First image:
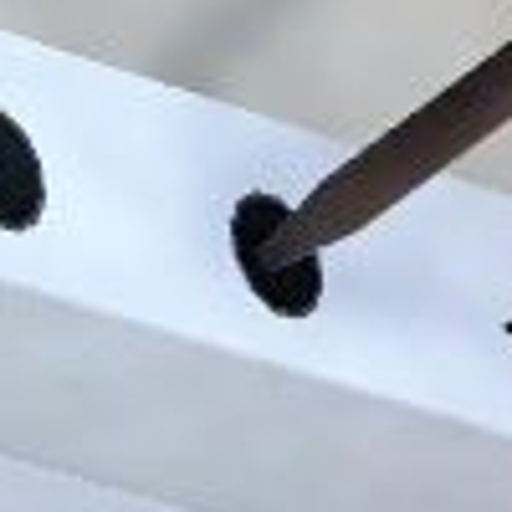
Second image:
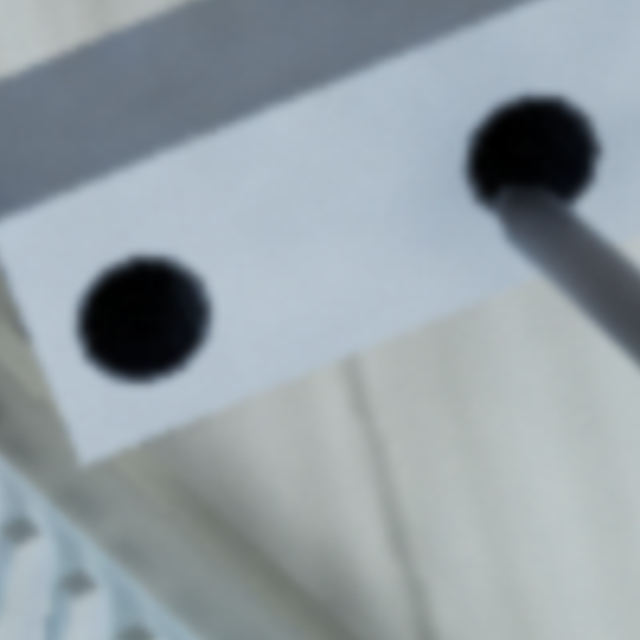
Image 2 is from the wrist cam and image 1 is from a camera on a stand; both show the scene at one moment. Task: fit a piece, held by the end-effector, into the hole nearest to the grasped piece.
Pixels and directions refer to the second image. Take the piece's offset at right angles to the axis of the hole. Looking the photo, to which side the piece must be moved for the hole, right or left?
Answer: Right

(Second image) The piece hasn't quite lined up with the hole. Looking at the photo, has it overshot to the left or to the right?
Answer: It has overshot to the left.

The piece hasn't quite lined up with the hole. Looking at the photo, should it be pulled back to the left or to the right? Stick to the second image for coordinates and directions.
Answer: It should be pulled back to the right.

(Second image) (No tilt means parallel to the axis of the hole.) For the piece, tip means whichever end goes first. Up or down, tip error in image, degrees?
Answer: Down 11°

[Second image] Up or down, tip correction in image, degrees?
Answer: Up 11°

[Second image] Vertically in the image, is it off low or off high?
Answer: Low

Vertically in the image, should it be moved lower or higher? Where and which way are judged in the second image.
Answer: Higher

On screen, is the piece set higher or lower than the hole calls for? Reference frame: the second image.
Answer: lower

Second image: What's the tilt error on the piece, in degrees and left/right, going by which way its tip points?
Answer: 3° right
